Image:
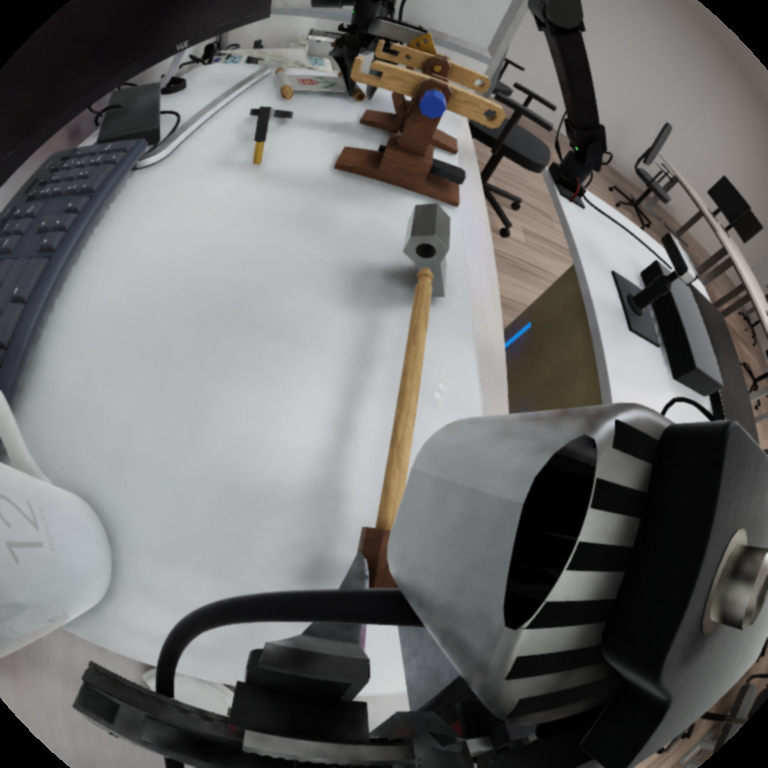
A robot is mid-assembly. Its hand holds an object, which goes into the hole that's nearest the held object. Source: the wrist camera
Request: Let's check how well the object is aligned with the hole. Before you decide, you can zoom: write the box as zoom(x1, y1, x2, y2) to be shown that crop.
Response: zoom(380, 200, 480, 300)
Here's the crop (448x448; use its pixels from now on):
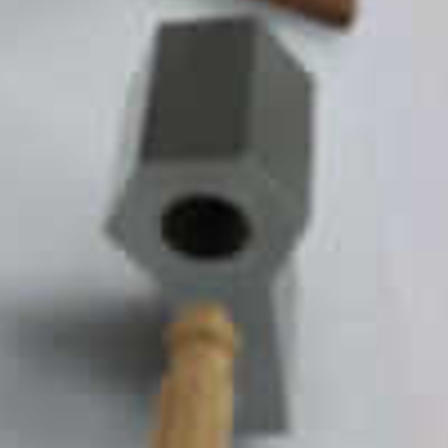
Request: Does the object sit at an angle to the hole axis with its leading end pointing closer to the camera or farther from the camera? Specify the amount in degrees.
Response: farther, 1 degree
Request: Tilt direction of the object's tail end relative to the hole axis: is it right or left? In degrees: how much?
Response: left, 1 degree
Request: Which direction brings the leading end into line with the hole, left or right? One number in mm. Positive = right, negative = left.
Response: -1
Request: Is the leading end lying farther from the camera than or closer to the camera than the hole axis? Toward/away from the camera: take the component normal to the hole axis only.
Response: farther
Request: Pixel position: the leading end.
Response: (206, 316)
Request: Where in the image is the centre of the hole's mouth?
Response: (205, 228)
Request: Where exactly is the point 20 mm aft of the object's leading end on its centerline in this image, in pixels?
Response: (192, 420)
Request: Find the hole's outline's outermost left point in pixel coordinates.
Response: (159, 223)
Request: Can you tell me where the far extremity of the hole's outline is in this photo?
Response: (201, 261)
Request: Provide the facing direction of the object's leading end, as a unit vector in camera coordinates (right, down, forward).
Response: [0.17, -0.88, 0.44]
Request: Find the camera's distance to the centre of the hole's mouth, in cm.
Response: 21.8 cm
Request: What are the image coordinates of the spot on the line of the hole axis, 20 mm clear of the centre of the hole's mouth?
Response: (193, 329)
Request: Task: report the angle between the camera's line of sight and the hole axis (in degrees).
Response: 42 degrees
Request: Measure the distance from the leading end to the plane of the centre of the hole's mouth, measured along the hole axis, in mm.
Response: 9 mm
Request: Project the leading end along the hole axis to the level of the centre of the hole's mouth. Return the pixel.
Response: (211, 271)
